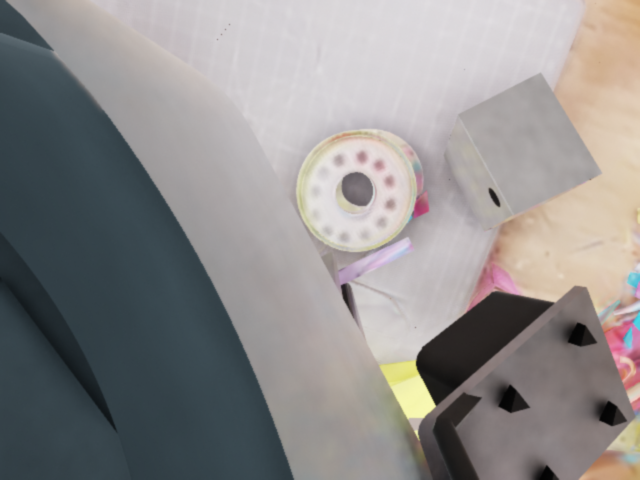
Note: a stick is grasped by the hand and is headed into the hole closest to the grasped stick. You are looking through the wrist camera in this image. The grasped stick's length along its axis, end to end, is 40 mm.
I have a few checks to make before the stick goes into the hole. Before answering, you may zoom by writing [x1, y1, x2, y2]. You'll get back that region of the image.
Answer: [340, 130, 560, 350]
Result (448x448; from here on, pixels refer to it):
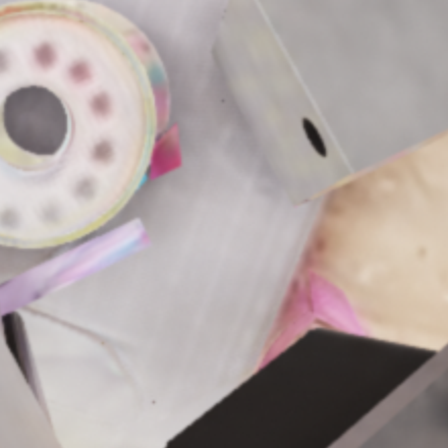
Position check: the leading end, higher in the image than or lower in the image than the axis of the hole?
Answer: Lower
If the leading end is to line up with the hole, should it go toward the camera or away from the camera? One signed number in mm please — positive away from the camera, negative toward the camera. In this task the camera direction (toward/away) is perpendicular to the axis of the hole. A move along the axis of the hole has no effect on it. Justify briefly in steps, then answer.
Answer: Leading end at [145, 231], hole at [314, 137]
Gap along the axis ≈ 36.6 mm
Pushed straight in, it lands at [326, 145]
Its miss has a component of 6.9 px toward the camera
Scale that way ≈ 1.56 px/mm
Offset = 6.9 / 1.56 = 4.4 mm
Final answer: 4.4
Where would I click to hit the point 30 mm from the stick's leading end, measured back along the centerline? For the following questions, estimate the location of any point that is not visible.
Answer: [5, 298]
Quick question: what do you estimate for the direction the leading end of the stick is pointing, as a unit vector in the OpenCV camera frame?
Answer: [0.89, -0.44, -0.14]
